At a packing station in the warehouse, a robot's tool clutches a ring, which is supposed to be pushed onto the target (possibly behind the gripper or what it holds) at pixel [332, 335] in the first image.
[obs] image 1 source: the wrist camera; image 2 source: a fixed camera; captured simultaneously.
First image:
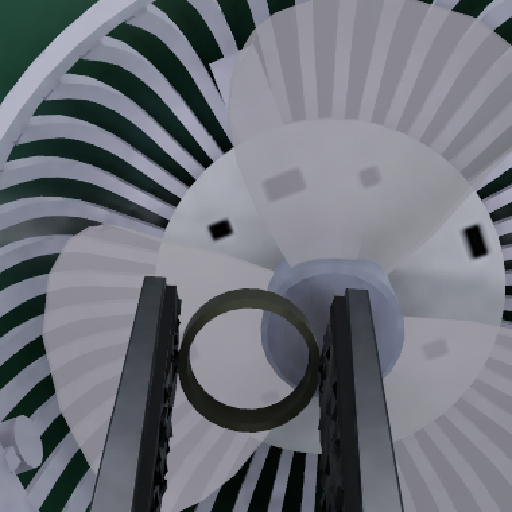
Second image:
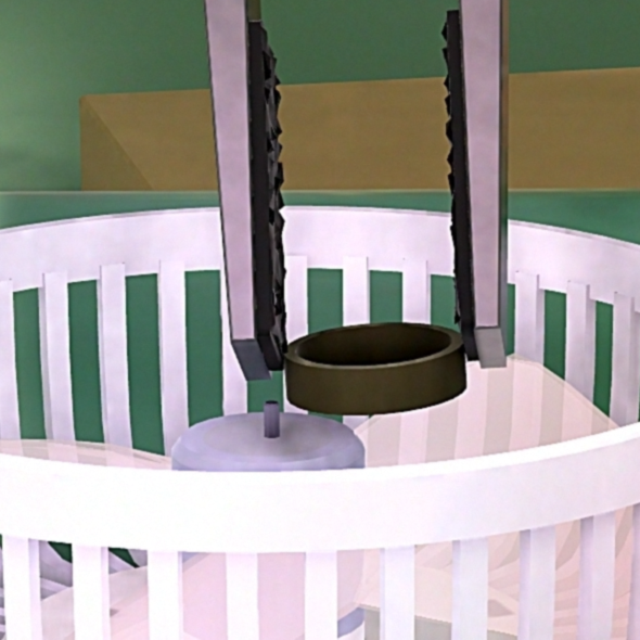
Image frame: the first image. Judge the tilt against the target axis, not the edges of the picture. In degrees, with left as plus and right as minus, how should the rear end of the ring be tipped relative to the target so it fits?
+3.7°

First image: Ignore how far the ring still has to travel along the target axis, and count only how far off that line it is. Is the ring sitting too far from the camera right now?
Yes

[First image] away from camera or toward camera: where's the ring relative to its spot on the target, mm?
away from camera, 2.8 mm

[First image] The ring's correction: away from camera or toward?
Toward the camera.

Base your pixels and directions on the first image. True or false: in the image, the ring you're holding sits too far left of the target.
True

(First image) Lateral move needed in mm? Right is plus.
17.2 mm
